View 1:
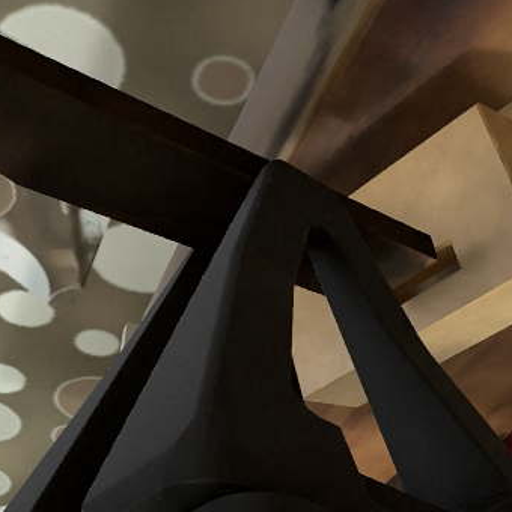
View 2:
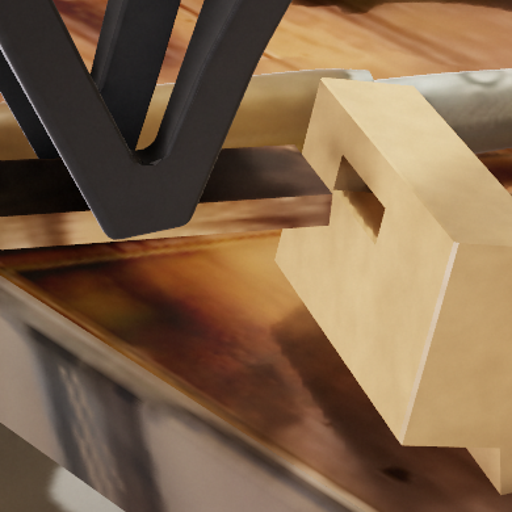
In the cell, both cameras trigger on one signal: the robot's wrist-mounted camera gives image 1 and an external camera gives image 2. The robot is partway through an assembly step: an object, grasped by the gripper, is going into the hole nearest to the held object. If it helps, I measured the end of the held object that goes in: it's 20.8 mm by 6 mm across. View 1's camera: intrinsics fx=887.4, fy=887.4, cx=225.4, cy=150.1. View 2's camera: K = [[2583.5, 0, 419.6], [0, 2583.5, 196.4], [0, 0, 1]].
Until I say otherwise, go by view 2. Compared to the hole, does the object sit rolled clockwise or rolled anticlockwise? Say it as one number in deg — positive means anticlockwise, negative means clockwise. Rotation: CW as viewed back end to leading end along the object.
0.9
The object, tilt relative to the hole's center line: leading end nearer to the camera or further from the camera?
Nearer
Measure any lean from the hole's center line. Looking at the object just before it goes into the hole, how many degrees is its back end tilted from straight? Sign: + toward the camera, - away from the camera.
-2.0°
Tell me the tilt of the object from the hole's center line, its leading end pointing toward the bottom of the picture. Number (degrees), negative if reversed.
-7.3
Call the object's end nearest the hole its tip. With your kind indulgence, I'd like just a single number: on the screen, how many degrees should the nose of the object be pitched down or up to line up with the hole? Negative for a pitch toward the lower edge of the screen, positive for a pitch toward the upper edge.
-7.3°
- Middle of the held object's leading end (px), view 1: (396, 273)
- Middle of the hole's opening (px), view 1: (414, 278)
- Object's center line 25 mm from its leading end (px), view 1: (306, 236)
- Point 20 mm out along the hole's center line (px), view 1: (352, 260)
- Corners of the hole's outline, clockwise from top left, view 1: (372, 287), (449, 238), (461, 268), (381, 316)
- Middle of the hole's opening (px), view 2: (358, 198)
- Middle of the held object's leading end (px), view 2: (313, 184)
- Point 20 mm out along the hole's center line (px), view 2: (253, 191)
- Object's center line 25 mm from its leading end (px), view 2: (177, 192)
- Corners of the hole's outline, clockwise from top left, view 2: (342, 153), (385, 208), (375, 245), (333, 189)
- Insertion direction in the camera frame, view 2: [0.90, 0.07, 0.43]
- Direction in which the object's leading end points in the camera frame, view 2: [0.92, -0.06, 0.40]
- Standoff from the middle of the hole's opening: 8.6 mm
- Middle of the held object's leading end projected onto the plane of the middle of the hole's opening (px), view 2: (357, 187)
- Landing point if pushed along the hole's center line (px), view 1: (422, 281)
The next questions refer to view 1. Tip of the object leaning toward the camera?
Yes
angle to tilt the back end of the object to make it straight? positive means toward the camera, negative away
+5.8°
